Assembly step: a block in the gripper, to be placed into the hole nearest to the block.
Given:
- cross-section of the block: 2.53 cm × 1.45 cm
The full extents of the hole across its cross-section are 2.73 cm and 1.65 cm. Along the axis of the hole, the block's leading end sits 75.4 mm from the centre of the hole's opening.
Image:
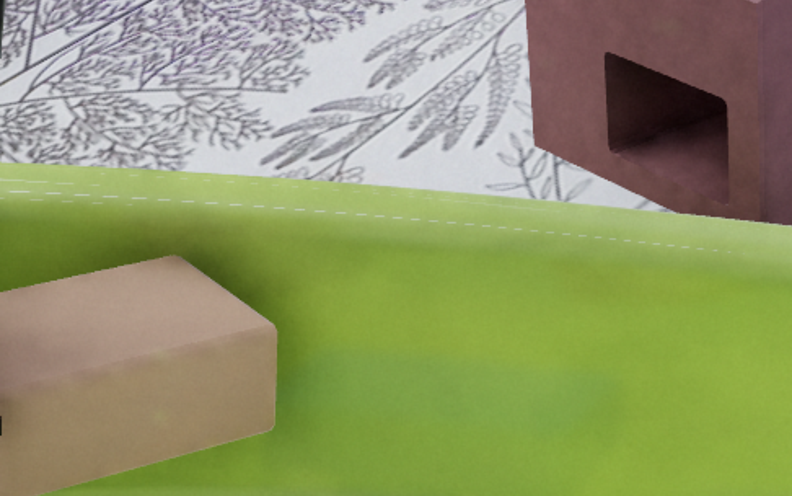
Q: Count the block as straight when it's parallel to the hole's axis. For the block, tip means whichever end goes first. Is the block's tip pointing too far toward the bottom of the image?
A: Yes

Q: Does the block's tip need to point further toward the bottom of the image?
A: No

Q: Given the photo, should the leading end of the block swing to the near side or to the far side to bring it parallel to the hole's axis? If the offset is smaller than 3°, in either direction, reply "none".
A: near side

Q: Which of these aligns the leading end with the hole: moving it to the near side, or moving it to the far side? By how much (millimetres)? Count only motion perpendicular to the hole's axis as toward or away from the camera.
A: 0.0 mm

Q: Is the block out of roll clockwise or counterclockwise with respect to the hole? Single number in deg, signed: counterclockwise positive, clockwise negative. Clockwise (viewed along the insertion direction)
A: -2

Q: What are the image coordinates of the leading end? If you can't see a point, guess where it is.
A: [227, 339]

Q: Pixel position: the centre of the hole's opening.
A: [665, 127]

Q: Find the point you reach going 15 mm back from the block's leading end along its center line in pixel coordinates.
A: [118, 366]

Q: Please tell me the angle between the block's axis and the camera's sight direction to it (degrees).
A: 63

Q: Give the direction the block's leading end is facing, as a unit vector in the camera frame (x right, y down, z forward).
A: [0.77, -0.18, 0.61]

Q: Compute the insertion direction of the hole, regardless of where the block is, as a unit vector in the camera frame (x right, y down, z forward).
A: [0.77, -0.30, 0.56]

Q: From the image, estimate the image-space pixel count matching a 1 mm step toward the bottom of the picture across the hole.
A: 6.9

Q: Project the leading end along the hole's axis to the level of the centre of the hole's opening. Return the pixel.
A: [680, 166]
